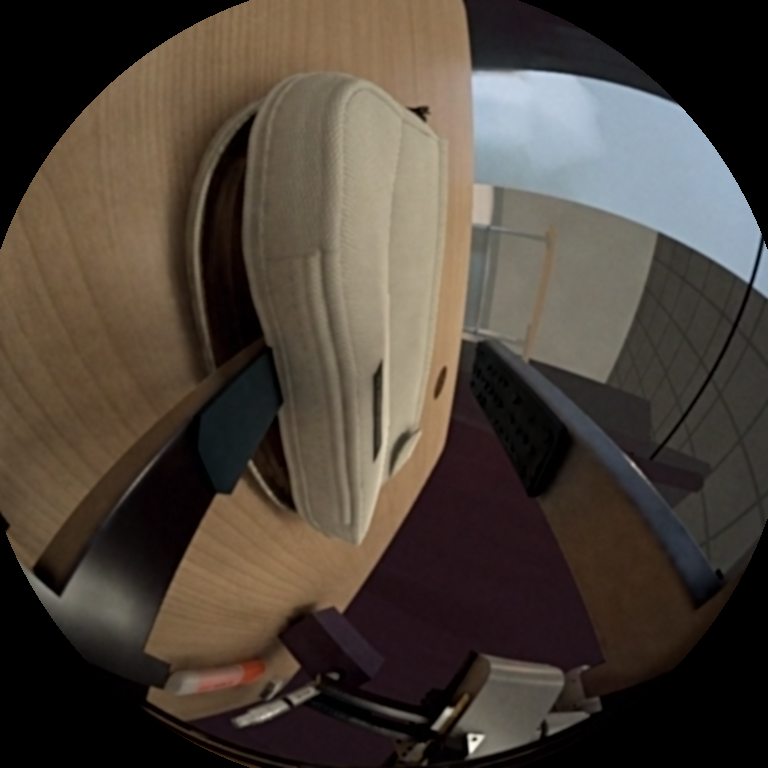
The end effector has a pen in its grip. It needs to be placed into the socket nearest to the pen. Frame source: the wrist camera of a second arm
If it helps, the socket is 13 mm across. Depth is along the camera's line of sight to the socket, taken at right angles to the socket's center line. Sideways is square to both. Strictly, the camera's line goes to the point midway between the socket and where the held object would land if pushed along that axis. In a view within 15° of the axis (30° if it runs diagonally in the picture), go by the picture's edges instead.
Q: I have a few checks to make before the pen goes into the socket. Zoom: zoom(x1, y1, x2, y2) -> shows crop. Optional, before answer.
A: zoom(270, 630, 370, 730)
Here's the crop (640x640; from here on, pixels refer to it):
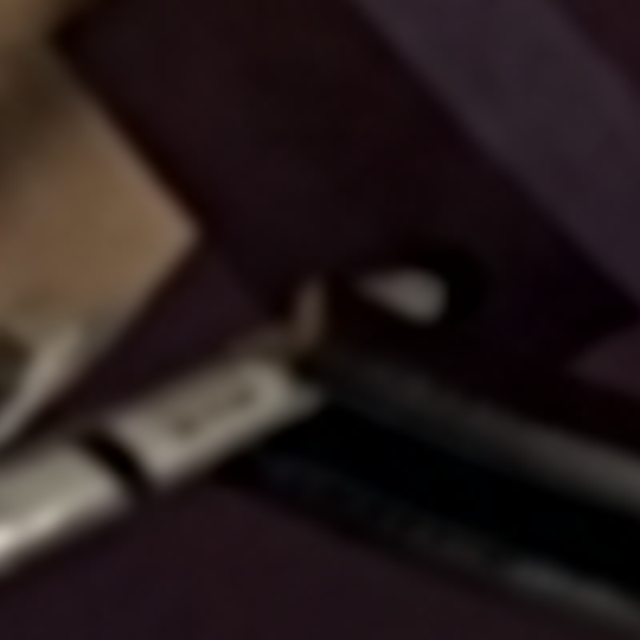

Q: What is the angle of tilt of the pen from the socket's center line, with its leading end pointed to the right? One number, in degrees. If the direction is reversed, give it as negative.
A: 5

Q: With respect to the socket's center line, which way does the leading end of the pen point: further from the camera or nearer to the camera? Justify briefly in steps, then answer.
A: Leading end at (432, 285)
50 mm back along its center line: (290, 369)
If it were straight, that would be at (297, 406)
The difference has a component of 23.5 px nearer to the camera
At about 6.28 px/mm, that's 23.5 / 6.28 = 3.7 mm
Its back end leans asin(3.7 / 50) = 4° that way, so its leading end points further from the camera
=> further

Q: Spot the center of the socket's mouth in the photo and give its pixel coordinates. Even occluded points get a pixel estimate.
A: (439, 283)

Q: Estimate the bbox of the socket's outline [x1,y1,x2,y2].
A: [395, 246, 484, 319]

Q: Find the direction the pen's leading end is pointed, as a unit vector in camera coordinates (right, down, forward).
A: [0.19, 0.67, 0.72]

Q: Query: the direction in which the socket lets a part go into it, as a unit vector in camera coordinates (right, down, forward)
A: [0.17, 0.59, 0.79]

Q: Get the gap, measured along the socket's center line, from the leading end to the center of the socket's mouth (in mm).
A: 1.9

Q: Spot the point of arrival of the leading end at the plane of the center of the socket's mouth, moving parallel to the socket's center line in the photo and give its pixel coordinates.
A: (437, 281)
